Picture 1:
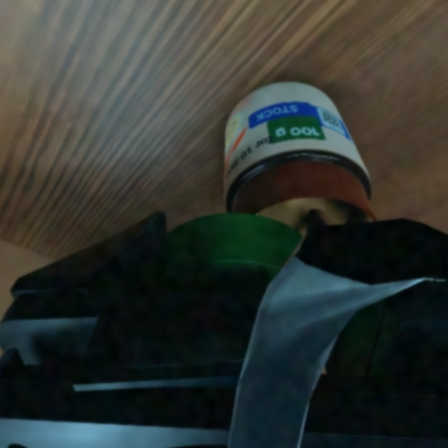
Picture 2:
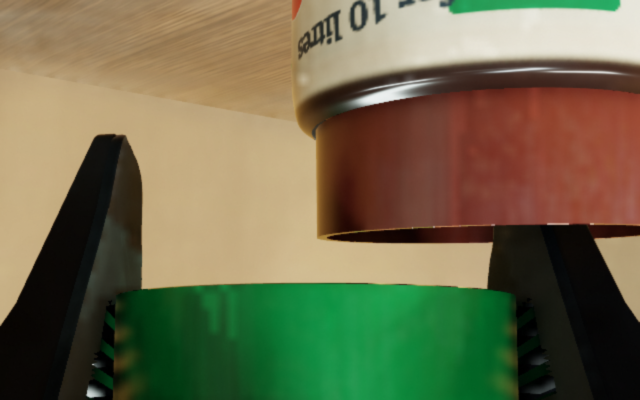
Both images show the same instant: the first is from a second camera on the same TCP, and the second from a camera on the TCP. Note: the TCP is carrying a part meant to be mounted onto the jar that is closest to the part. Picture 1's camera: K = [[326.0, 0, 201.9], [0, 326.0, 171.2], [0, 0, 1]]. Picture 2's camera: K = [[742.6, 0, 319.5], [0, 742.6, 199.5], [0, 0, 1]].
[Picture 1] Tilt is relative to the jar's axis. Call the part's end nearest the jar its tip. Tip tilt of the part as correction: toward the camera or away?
As correction, the tip should be tilted 5.3° toward the camera.
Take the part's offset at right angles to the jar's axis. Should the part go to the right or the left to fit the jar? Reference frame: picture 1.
It should go to the right.
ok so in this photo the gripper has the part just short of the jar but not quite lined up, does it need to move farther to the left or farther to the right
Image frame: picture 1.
farther to the right
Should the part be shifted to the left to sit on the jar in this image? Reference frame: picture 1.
No
